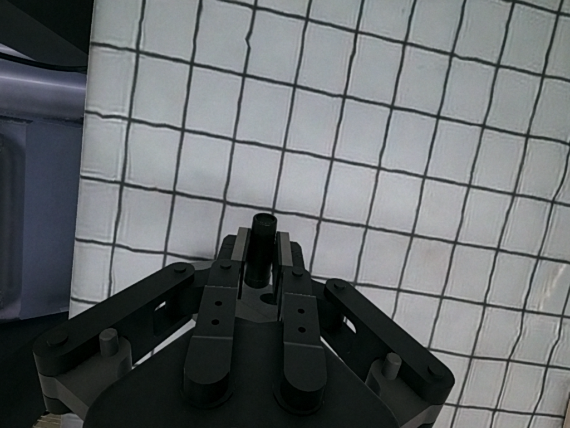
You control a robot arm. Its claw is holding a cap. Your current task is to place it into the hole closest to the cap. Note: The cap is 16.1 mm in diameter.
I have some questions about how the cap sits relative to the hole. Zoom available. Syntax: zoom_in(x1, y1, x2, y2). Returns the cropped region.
zoom_in(180, 190, 320, 330)
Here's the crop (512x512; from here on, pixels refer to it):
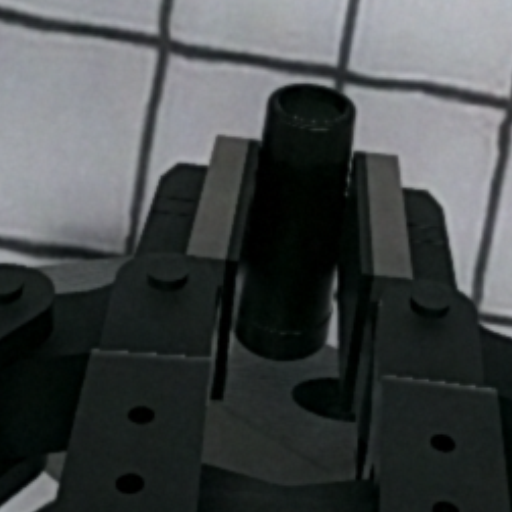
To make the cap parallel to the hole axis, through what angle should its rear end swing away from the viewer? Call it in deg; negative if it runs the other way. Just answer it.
21
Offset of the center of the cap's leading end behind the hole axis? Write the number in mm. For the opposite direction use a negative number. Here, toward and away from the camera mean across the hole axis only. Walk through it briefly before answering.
Leading end at (280, 330), hole at (345, 399)
Gap along the axis ≈ 7.4 mm
Pushed straight in, it lands at (275, 372)
Its miss has a component of 17.3 px away from the viewer
Scale that way ≈ 2.3 px/mm
Offset = 17.3 / 2.3 = 7.5 mm
Answer: 7.5
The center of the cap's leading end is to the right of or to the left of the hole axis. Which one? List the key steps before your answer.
Leading end at (280, 330), hole at (345, 399)
Gap along the axis ≈ 7.4 mm
Pushed straight in, it lands at (275, 372)
Its miss has a component of 73.5 px to the left
Scale that way ≈ 6.06 px/mm
Offset = 73.5 / 6.06 = 12.1 mm
Answer: left
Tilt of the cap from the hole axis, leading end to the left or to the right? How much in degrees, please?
1° left
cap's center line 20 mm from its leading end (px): (294, 232)
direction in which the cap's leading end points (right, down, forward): [-0.15, 0.87, 0.46]
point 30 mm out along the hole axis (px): (370, 219)
